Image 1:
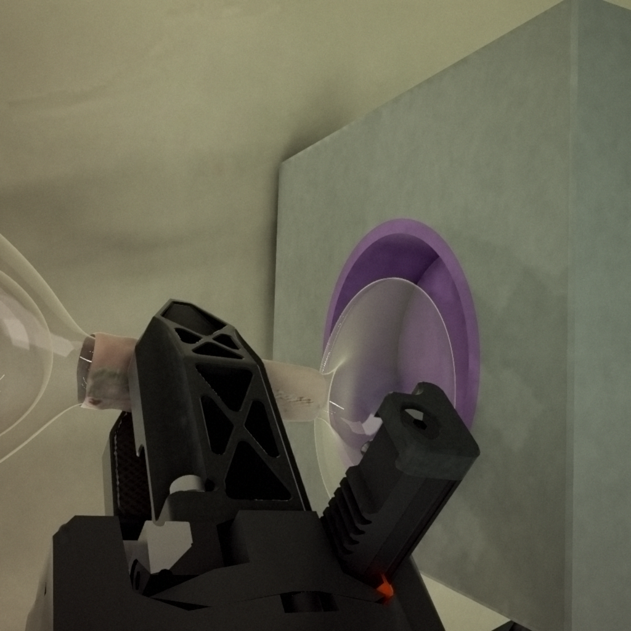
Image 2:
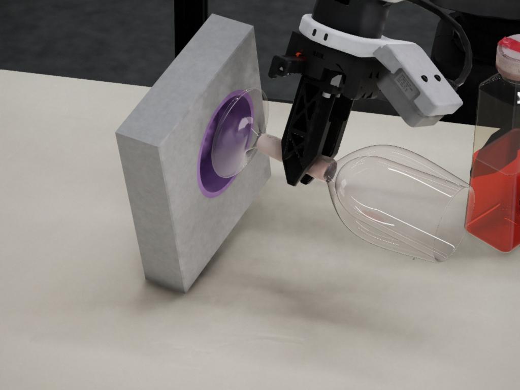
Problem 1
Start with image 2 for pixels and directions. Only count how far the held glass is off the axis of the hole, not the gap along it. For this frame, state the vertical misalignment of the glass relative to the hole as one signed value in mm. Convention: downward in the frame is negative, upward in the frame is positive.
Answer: +11.0 mm
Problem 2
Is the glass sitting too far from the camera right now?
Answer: Yes
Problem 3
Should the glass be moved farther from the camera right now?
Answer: No
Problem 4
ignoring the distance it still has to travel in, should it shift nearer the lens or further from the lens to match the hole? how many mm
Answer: nearer the lens, 4.3 mm
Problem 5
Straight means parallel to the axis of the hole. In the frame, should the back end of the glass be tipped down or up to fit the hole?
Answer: up
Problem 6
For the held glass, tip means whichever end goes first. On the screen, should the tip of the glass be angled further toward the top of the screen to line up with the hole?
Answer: No
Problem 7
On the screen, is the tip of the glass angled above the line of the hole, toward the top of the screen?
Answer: Yes
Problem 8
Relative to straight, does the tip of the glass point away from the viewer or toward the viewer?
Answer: away
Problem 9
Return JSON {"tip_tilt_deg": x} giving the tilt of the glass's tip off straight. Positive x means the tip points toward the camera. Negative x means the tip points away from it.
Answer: {"tip_tilt_deg": -3}
